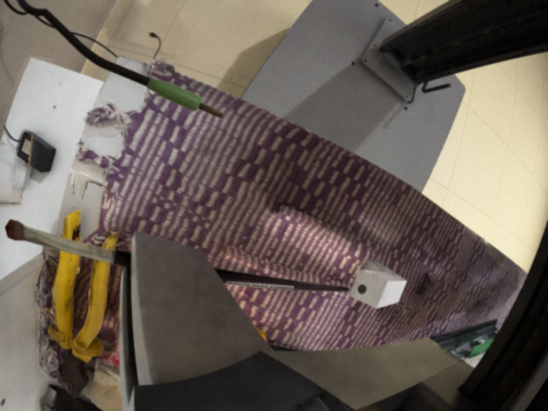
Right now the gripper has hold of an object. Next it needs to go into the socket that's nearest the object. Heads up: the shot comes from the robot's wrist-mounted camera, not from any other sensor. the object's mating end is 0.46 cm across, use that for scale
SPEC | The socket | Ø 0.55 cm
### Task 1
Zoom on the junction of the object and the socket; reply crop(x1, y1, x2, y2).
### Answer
crop(310, 240, 410, 340)
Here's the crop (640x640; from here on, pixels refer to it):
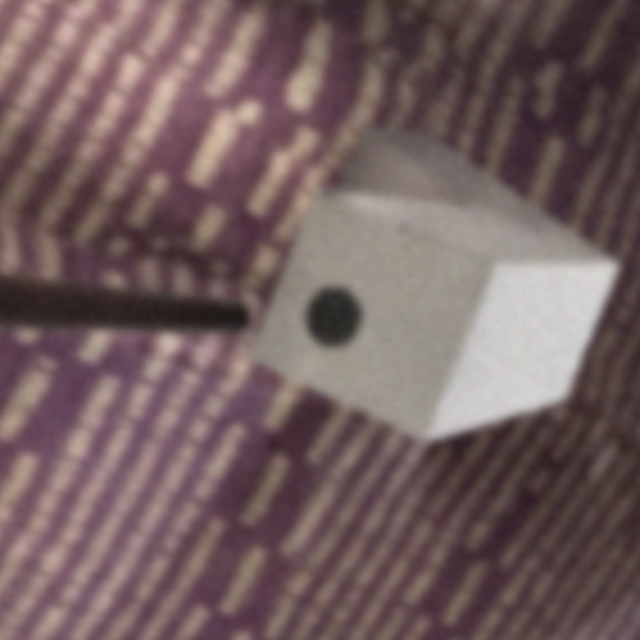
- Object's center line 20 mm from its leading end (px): (132, 310)
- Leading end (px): (242, 317)
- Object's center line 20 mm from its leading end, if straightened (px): (152, 320)
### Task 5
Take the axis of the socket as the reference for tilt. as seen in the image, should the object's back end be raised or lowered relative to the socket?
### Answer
it should be lowered.
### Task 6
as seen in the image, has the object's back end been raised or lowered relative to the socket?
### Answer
it's been raised.
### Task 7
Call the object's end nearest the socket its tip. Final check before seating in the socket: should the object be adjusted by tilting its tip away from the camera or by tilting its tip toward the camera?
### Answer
It should be adjusted by tilting its tip 6° away from the camera.
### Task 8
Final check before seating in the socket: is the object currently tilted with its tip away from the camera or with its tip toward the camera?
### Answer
It is tilted with its tip 6° toward the camera.
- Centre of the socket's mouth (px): (333, 317)
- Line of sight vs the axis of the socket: 21 degrees
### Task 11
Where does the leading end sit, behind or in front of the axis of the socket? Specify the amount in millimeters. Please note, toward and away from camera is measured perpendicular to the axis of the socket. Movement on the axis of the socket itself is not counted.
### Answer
9.4 mm behind
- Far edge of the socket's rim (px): (307, 318)
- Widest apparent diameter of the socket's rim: 56 px
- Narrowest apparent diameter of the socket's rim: 52 px
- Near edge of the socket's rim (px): (359, 315)
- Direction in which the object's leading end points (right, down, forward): [0.71, 0.27, 0.65]
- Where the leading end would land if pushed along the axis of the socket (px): (247, 317)
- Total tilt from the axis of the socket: 7 degrees
